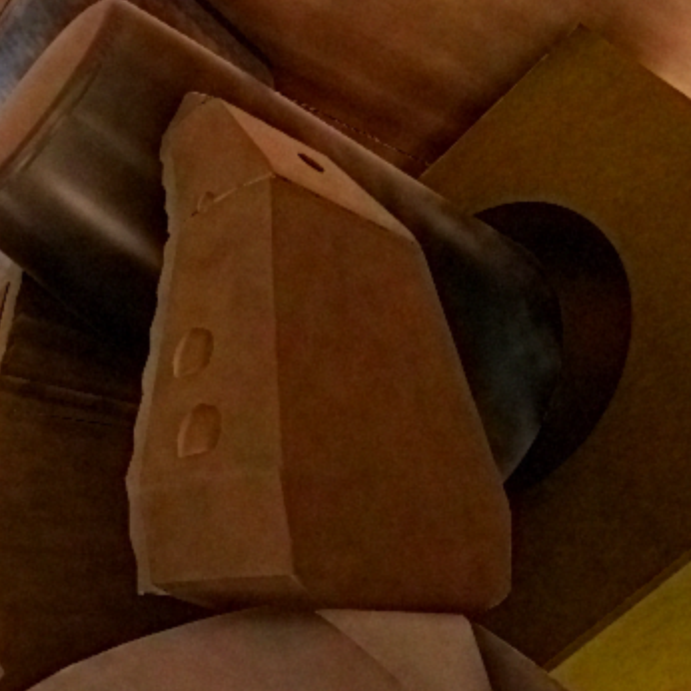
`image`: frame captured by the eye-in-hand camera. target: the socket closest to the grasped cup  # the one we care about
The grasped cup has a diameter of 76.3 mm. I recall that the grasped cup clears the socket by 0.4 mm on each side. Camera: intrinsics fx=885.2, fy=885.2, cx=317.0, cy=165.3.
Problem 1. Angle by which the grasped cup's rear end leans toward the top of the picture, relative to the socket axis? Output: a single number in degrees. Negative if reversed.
0
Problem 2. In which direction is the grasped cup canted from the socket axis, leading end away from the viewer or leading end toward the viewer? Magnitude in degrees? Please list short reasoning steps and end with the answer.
Leading end at (425, 377)
50 mm back along its center line: (264, 266)
If it were straight, that would be at (271, 273)
The difference has a component of 11.2 px away from the viewer
At about 2.62 px/mm, that's 11.2 / 2.62 = 4.3 mm
Its rear end leans asin(4.3 / 50) = 5° that way, so its leading end points toward the viewer
So: 5 deg toward
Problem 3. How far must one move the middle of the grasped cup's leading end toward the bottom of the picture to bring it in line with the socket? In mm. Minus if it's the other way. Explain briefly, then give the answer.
Leading end at (425, 377), socket at (480, 340)
Gap along the axis ≈ 8.2 mm
Pushed straight in, it lands at (446, 392)
Its miss has a component of 61.5 px toward the bottom of the picture
Scale that way ≈ 4.29 px/mm
Offset = 61.5 / 4.29 = 14.3 mm
So: -14.3
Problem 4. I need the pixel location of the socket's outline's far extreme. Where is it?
(393, 283)
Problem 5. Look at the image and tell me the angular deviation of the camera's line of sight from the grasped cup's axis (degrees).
51
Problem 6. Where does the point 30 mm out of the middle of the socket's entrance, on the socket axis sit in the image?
(400, 280)
